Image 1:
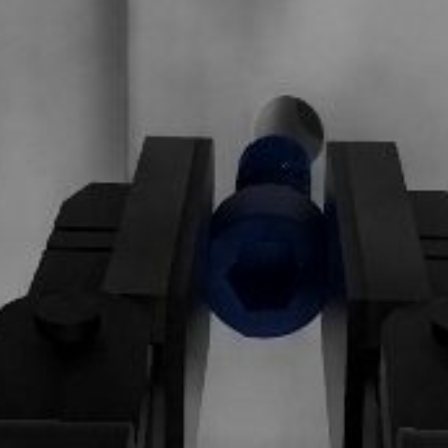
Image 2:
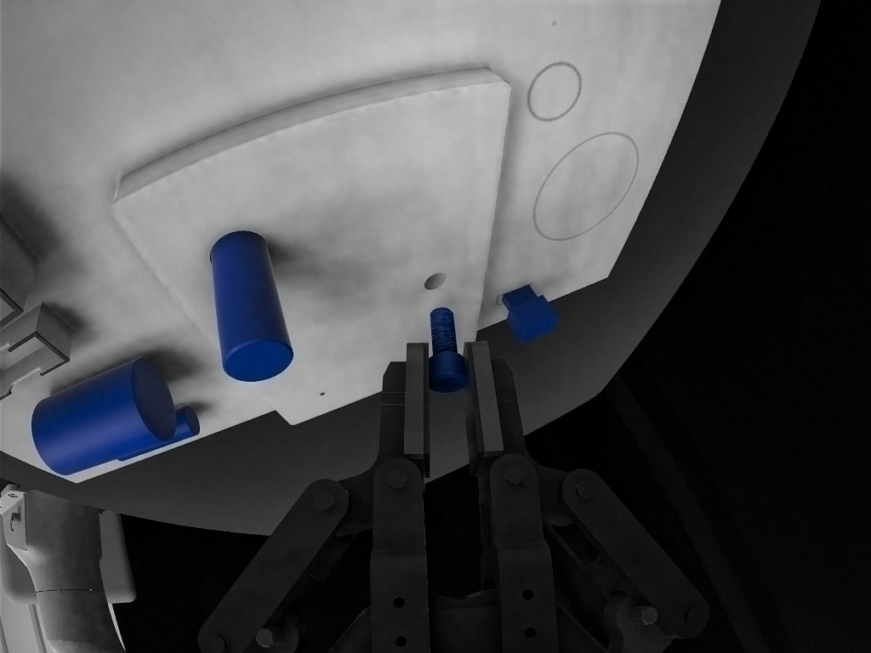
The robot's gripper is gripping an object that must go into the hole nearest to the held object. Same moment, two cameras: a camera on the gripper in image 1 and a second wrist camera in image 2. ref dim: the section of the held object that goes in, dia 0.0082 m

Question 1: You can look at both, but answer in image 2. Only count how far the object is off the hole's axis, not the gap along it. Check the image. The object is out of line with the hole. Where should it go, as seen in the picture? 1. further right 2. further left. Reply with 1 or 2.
1
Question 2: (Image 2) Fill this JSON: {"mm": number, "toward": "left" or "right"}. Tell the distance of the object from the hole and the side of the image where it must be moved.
{"mm": 4.0, "toward": "right"}
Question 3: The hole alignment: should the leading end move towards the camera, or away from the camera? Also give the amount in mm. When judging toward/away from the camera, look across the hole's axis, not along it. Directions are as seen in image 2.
Away, 1.5 mm
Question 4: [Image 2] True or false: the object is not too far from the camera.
True
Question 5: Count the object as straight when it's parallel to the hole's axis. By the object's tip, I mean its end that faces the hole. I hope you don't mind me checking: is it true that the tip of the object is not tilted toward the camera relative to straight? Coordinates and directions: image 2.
Yes
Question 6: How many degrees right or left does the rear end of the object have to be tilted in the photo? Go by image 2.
18° right.
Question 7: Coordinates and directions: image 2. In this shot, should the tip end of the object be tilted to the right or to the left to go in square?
It should be tilted to the left.
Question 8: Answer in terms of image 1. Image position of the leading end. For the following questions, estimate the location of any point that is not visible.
(274, 168)
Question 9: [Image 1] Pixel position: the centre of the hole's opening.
(287, 132)
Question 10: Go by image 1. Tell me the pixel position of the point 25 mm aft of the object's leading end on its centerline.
(267, 264)
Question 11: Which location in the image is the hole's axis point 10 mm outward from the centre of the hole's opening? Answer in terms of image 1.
(255, 152)
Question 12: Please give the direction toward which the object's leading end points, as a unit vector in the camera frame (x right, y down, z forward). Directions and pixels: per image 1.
[0.03, -0.16, 0.99]
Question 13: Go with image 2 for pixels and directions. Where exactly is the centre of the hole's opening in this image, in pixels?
(435, 281)
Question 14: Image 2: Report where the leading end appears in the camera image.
(441, 314)
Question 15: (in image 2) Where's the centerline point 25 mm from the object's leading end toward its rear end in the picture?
(447, 375)
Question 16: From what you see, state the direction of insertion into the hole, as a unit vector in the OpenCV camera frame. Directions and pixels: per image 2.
[-0.41, -0.77, 0.48]
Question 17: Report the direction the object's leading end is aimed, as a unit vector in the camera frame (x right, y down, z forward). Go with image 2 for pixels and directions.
[-0.06, -0.79, 0.61]
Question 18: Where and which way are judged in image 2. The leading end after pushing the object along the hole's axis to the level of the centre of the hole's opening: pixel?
(425, 285)
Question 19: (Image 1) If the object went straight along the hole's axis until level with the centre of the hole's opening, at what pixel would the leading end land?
(320, 138)
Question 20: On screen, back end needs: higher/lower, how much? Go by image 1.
Higher, 6°
